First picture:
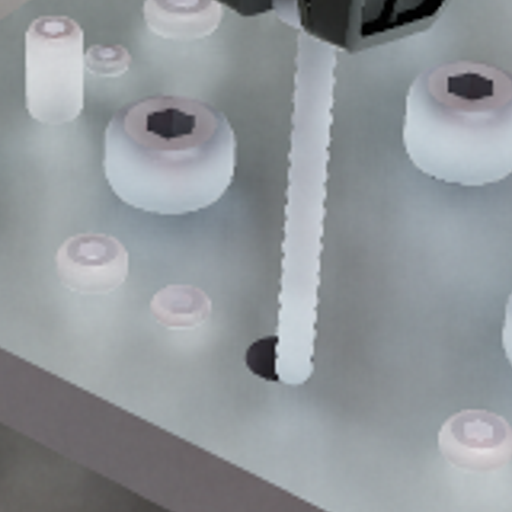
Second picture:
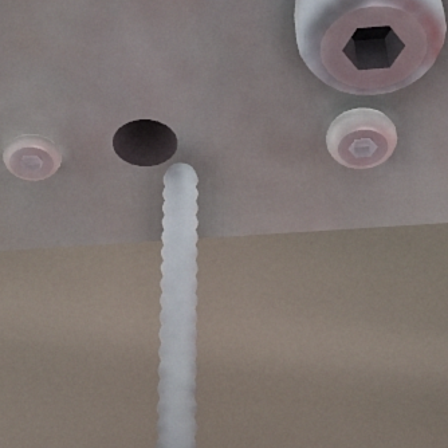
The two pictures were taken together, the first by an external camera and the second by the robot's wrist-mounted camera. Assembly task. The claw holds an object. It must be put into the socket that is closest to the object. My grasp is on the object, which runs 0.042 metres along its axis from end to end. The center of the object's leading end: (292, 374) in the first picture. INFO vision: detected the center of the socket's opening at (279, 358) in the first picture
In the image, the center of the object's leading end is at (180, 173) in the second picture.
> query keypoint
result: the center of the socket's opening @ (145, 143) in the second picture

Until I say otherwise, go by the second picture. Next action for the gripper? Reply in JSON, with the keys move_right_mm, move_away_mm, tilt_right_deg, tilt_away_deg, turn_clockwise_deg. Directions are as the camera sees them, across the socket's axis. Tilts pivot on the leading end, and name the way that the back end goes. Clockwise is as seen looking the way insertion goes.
{"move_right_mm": -3.4, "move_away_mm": -2.3, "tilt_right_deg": 0, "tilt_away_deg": 1, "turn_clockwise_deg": 0}
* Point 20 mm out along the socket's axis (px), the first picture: (290, 177)
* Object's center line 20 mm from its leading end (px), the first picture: (306, 187)
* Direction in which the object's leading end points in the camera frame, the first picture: [-0.06, 0.82, 0.57]
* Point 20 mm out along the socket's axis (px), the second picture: (139, 309)
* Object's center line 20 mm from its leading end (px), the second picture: (178, 340)
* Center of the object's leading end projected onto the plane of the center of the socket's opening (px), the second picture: (180, 161)
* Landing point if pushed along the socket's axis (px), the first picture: (292, 388)

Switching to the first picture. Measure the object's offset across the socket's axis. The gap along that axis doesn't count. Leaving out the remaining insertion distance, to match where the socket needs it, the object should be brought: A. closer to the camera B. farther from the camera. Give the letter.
B

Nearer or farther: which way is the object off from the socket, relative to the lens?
Nearer
